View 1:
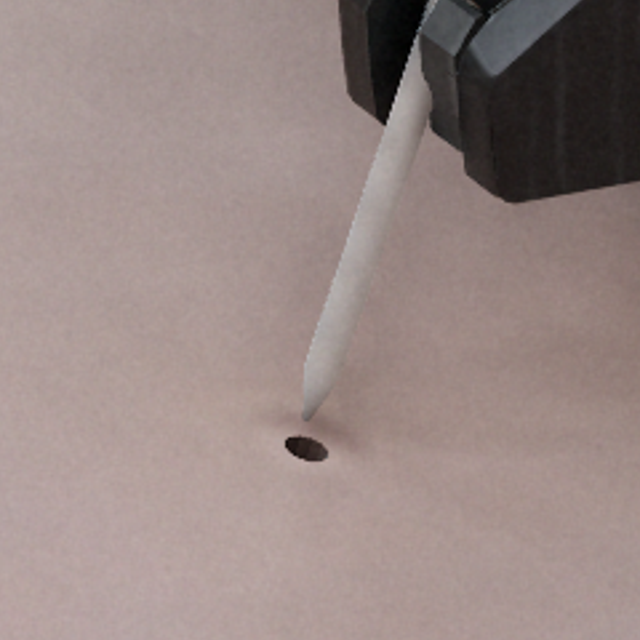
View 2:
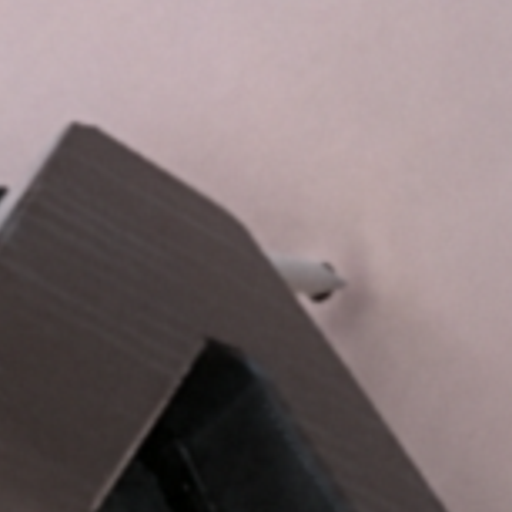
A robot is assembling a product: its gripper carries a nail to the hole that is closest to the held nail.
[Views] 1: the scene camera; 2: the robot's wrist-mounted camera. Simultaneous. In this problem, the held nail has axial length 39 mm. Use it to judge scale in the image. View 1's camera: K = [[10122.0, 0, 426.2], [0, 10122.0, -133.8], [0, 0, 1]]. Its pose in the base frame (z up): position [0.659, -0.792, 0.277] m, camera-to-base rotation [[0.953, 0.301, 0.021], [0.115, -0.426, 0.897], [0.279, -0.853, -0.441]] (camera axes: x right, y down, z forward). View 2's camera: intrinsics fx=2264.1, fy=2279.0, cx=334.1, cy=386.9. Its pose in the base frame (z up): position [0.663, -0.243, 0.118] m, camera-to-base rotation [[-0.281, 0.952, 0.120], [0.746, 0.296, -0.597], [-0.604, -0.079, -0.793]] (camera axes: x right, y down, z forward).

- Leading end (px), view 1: (306, 419)
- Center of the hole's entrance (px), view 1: (306, 449)
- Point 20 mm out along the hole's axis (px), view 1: (411, 130)
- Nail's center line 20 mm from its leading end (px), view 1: (413, 104)
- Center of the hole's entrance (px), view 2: (319, 281)
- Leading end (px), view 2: (345, 284)
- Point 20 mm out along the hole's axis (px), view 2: (87, 237)
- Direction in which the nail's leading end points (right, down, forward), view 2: [0.62, 0.07, 0.78]
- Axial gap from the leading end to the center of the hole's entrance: 0 mm
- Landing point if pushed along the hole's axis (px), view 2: (349, 284)
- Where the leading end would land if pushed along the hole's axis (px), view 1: (303, 426)
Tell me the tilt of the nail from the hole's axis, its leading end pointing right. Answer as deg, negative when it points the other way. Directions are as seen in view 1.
0
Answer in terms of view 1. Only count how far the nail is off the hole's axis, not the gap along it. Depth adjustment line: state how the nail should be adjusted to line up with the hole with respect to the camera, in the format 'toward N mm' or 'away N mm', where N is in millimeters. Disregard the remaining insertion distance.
toward 2 mm
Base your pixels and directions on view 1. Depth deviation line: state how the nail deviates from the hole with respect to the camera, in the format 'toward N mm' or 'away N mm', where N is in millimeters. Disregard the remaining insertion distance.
away 2 mm
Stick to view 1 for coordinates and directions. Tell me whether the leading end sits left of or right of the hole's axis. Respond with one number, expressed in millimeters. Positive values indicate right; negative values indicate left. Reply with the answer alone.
-1
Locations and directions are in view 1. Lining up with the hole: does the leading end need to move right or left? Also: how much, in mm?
Right, 1 mm
